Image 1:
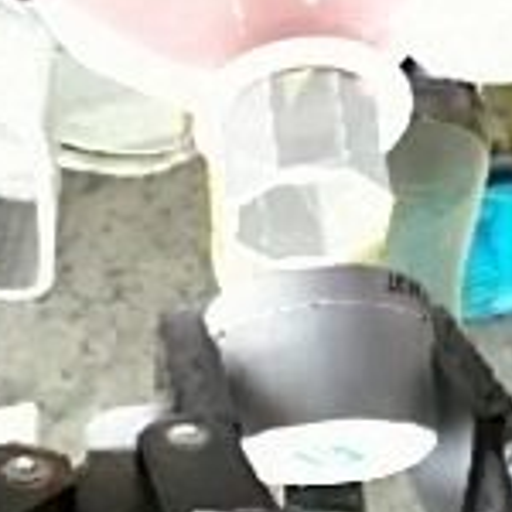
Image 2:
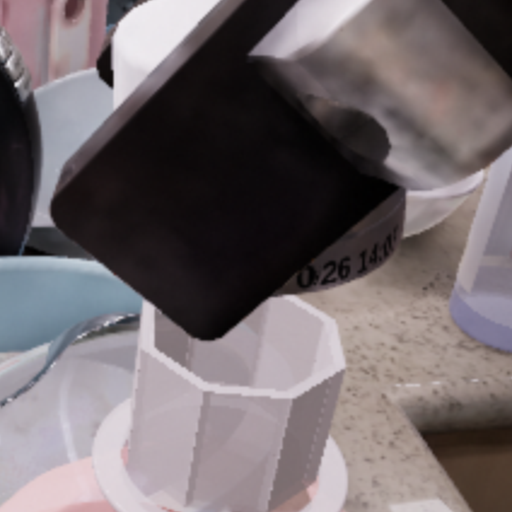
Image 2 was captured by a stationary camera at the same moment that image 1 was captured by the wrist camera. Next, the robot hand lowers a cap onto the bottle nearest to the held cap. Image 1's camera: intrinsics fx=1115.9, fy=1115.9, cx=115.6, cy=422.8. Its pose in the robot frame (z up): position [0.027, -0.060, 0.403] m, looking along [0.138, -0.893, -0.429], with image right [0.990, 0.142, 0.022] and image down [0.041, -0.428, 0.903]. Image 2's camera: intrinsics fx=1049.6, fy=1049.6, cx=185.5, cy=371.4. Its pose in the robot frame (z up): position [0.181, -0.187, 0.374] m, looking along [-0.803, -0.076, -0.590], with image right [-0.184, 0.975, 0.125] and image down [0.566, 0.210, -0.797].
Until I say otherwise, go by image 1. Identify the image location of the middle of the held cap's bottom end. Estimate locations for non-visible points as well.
(315, 309)
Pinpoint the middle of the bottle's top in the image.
(304, 221)
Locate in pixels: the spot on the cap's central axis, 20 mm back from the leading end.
(328, 443)
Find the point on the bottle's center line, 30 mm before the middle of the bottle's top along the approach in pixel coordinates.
(325, 401)
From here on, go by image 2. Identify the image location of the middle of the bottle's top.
(242, 333)
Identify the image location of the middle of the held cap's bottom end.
(260, 222)
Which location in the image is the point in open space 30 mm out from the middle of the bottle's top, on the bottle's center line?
(288, 92)
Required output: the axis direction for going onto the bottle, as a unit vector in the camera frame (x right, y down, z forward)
[-0.13, 0.80, 0.59]
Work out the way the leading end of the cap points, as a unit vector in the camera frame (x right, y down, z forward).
[0.02, 0.80, 0.60]
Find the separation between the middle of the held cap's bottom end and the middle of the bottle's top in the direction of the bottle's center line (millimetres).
15.0 mm
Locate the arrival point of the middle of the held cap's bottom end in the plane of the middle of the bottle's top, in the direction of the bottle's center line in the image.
(239, 333)
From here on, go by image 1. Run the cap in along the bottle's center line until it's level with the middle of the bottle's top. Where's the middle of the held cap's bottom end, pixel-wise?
(305, 222)
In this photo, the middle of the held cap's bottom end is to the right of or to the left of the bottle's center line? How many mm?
Right, 0.1 mm
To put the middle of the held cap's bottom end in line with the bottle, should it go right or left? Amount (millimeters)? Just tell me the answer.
Left, 0.1 mm
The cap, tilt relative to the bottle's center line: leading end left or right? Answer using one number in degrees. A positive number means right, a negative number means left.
1.0
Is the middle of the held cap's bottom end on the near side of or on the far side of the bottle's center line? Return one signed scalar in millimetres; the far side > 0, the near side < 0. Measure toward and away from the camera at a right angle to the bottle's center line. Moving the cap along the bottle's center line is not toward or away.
0.4
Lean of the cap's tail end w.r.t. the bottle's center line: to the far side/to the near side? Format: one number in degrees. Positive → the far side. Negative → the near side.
8.3
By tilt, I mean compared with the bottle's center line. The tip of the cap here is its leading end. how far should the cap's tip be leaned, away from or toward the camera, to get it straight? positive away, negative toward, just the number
+8.3°
